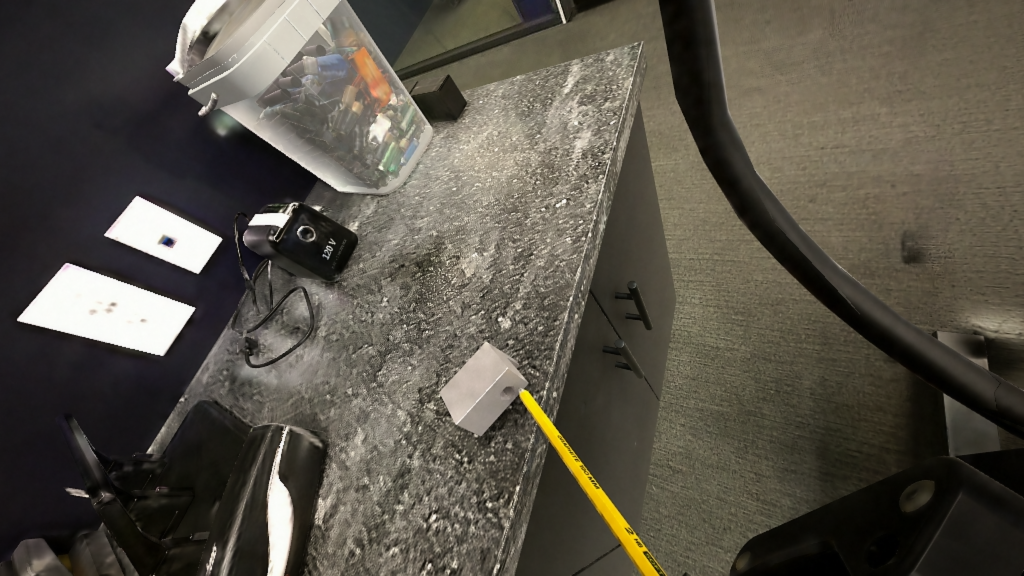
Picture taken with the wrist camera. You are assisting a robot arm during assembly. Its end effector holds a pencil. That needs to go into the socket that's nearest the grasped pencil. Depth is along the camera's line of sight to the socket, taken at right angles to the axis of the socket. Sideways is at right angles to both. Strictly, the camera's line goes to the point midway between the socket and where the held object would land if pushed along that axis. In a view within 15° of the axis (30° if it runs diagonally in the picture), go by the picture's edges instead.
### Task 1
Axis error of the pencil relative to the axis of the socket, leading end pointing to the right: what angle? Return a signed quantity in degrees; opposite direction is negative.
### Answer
2
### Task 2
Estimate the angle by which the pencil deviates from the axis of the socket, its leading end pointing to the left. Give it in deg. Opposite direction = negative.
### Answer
-2
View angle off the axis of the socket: 50°
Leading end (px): [518, 387]
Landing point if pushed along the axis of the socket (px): [517, 385]
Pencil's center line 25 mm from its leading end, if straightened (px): [537, 410]
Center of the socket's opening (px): [507, 393]
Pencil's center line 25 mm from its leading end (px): [532, 406]
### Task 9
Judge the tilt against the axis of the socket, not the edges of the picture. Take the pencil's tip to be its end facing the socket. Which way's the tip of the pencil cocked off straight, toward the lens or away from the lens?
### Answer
Away
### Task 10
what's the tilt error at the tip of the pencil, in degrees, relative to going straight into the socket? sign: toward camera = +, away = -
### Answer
-14°
